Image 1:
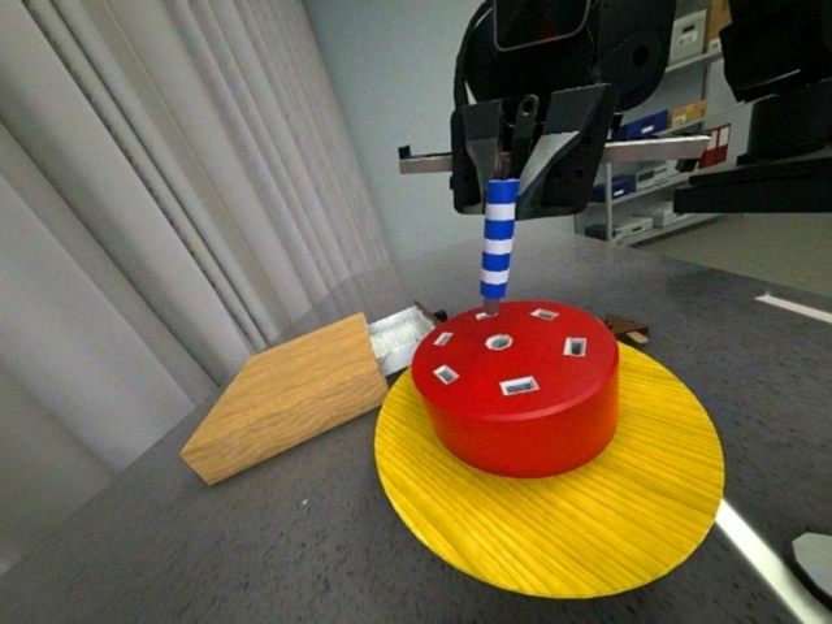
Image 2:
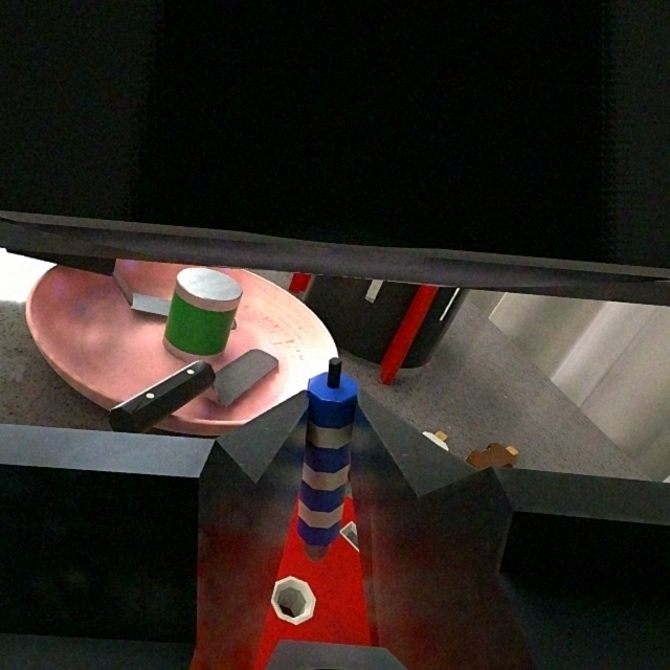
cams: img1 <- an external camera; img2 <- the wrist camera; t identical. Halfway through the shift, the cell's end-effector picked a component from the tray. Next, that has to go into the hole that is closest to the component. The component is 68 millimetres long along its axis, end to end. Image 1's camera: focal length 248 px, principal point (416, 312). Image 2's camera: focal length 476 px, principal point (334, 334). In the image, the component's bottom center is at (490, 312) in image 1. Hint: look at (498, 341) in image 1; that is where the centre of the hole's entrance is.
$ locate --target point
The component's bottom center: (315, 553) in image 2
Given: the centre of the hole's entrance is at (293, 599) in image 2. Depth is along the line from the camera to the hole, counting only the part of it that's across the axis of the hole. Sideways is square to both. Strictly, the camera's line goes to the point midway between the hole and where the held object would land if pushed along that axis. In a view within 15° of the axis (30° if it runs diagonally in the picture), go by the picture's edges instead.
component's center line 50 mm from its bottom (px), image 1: (501, 210)
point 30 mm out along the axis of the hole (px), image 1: (487, 293)
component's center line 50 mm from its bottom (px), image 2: (329, 421)
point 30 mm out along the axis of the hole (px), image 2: (326, 540)
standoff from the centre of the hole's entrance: 19.9 mm
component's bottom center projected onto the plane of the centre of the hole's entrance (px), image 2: (294, 591)
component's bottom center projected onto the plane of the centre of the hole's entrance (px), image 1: (497, 344)
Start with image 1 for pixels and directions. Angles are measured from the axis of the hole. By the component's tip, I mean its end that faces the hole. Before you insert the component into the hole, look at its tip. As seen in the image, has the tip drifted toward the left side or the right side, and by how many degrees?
The left side, 15 degrees
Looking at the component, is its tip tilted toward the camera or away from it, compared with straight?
away
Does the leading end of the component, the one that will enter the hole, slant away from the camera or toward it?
away
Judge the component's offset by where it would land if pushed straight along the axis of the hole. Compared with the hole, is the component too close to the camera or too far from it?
Too close
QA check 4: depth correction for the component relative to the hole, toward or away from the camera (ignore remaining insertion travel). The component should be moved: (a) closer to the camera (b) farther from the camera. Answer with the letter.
b
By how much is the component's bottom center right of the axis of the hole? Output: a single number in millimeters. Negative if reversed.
-0.8
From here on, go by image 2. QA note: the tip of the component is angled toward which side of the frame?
Right
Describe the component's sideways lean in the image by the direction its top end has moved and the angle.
Left, 15°
